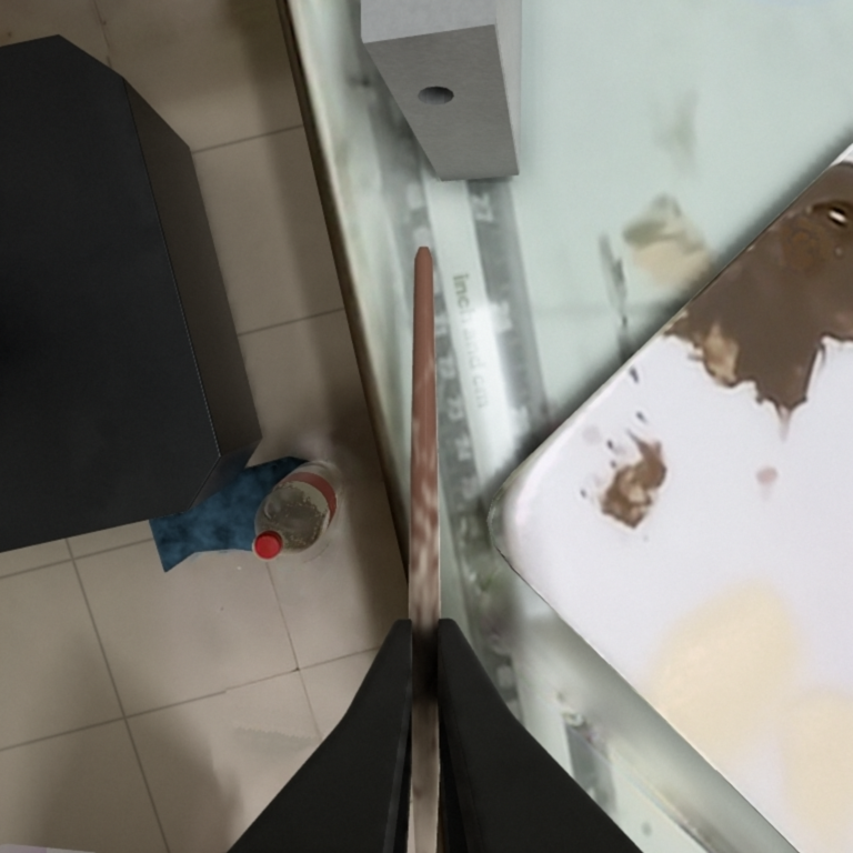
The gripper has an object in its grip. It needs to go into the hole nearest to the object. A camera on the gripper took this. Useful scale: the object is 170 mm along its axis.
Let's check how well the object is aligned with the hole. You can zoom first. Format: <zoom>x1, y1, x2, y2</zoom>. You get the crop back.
<zoom>120, 0, 610, 490</zoom>
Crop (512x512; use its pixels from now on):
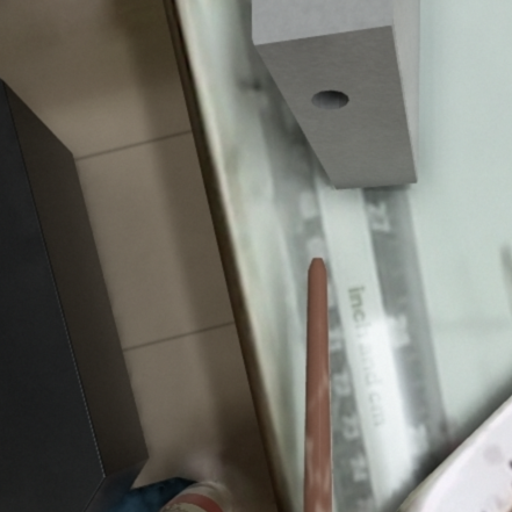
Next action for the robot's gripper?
Swing the object's back end 5 degrees toward the camera, pivoting on its leading end. Move the object 2.1 mm right and 1.7 mm toward the camera. Then slide it straight in.
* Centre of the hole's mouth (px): (330, 100)
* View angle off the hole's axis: 64 degrees
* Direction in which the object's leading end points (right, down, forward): [0.00, -0.98, -0.18]
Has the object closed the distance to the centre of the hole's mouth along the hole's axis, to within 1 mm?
No
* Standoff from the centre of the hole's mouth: 23.4 mm
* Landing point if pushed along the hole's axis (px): (316, 105)
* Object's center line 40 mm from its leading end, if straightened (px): (318, 502)
